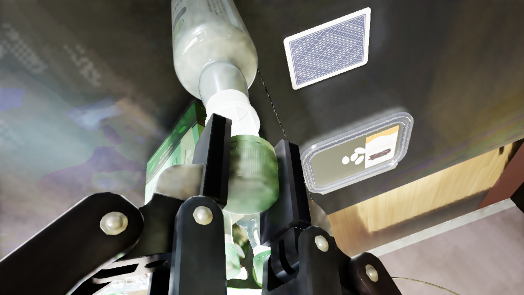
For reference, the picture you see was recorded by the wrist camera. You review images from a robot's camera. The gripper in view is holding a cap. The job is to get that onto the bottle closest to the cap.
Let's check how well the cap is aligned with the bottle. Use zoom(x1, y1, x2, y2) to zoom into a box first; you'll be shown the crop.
zoom(180, 100, 300, 220)
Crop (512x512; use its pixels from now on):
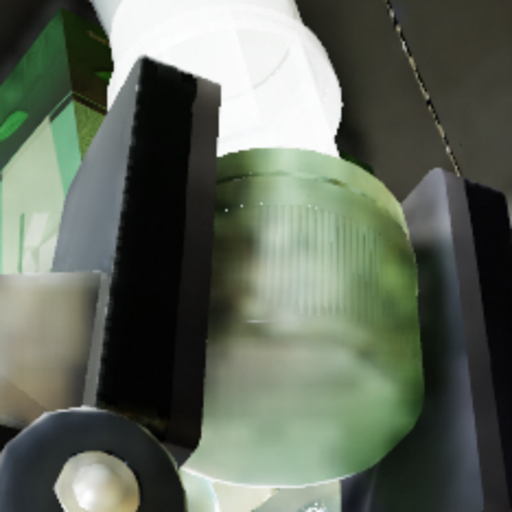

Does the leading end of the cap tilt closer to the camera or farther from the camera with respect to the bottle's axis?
Farther

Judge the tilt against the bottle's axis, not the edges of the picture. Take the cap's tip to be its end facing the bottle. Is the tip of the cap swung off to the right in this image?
Yes.

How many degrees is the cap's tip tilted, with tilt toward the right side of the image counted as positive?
11.7°

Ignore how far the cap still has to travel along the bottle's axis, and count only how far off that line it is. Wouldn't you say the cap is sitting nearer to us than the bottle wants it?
No

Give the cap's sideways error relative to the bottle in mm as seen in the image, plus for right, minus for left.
+2 mm

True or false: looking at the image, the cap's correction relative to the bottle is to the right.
False
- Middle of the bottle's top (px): [247, 193]
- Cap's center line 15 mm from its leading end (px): [276, 367]
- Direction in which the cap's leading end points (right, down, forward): [-0.03, -0.71, 0.70]
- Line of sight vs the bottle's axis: 46.6°
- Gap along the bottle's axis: 5 mm
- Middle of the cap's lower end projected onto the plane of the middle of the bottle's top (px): [267, 203]
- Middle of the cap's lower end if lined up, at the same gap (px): [256, 231]
